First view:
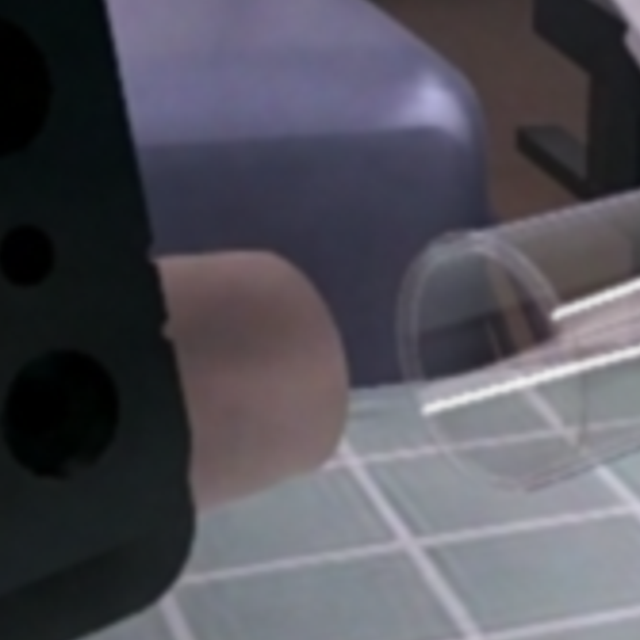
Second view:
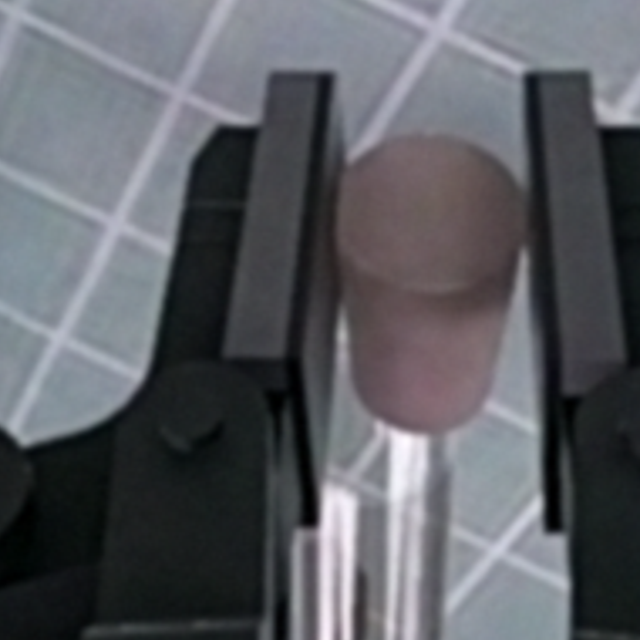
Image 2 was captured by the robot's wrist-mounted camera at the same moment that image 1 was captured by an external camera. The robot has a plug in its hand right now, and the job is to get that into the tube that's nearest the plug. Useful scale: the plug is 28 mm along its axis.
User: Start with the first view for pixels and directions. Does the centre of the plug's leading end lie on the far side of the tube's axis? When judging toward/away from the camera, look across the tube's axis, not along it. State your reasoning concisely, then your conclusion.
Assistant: The first view: leading end at x=283, y=362, tube at x=482, y=368
The second view: leading end at x=421, y=373, tube at x=375, y=422
Let g be the gap along the axis, d the offset away from the first view's camera, and s the offset downward in the first view
s ≈ -4.4 mm
In the first view it looks 12.5 mm out along the axis: 0.8 g + 0.61 d + 0.01 s = 12.5
In the second view it looks 4.8 mm across the axis (right is positive): 0.95 d - 0.3 s = 4.8
Solving: g = 12.9 mm, d = 3.7 mm
So: yes
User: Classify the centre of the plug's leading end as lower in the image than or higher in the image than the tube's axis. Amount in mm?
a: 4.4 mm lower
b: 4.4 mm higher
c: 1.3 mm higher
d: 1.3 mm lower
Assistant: b
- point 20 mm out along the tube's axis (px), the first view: x=244, y=444
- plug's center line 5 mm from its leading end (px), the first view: x=219, y=377
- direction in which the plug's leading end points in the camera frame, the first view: [0.66, -0.25, 0.71]
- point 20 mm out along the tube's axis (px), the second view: x=378, y=304
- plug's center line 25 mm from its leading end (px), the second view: x=428, y=223
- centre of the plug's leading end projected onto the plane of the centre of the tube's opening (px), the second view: x=417, y=448
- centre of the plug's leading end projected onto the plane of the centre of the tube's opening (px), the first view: x=433, y=319
